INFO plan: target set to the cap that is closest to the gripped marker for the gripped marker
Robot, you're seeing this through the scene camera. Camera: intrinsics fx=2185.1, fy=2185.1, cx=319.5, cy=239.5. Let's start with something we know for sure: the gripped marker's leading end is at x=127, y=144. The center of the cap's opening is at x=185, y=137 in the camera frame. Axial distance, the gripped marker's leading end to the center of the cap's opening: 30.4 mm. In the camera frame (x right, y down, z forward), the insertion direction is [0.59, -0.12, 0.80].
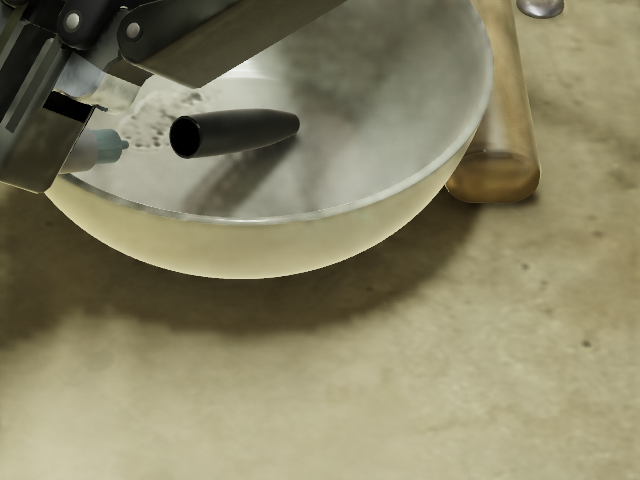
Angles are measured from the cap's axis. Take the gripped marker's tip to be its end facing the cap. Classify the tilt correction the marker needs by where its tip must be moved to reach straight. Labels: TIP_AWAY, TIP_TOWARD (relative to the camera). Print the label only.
TIP_AWAY
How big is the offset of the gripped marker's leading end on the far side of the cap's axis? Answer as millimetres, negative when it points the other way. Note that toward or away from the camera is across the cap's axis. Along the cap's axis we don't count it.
-5.3
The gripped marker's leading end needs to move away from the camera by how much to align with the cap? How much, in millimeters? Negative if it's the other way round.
5.3
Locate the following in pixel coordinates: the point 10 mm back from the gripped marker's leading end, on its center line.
x=100, y=146
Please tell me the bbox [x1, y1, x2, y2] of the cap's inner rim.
[170, 118, 199, 156]
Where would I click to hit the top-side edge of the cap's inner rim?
x=182, y=118
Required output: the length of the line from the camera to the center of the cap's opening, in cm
61.8 cm
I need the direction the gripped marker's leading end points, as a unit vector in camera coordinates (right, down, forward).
[0.65, -0.09, 0.75]
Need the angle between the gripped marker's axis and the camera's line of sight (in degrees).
46 degrees
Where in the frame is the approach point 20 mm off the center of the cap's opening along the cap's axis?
x=138, y=143
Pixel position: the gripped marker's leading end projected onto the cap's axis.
x=113, y=146
